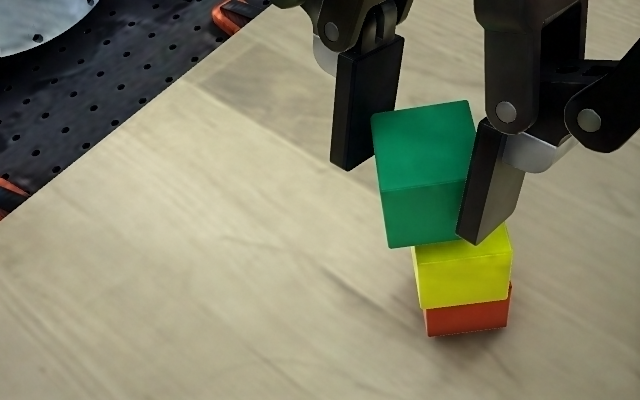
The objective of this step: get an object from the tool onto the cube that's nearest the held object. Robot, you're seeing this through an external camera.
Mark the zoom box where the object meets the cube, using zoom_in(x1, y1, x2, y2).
zoom_in(300, 110, 550, 360)
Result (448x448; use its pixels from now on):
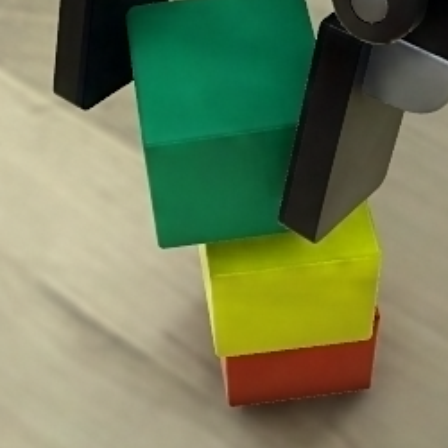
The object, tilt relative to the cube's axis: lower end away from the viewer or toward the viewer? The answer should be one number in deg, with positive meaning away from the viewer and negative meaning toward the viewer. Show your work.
If it were straight, the object would be seen about 36° from end-on
It's seen about 36° from end-on
Its top leans 36 - 36 = 0°
Answer: 0
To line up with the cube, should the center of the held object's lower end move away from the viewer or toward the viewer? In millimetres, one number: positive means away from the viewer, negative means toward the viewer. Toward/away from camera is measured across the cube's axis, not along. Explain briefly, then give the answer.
Lower end at (232, 169), cube at (280, 193)
Gap along the axis ≈ 3.0 mm
Pushed straight on, it lands at (232, 179)
Its miss has a component of 14.2 px away from the viewer
Scale that way ≈ 4.65 px/mm
Offset = 14.2 / 4.65 = 3.1 mm
Answer: -3.1
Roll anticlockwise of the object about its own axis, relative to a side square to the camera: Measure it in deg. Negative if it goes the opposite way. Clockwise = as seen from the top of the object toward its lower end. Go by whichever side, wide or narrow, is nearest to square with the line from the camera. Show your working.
Across its lower end, its midline runs from (149, 181) to (315, 158)
Square to the camera, that would run from (148, 174) to (316, 164)
So it's rolled about 5° anticlockwise
Answer: 5
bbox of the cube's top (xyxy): [186, 115, 384, 277]
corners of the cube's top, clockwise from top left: (186, 136), (346, 115), (384, 255), (209, 277)
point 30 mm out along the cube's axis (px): (281, 81)
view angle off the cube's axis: 35°
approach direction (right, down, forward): [0.15, 0.60, 0.79]
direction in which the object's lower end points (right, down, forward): [0.16, 0.59, 0.79]
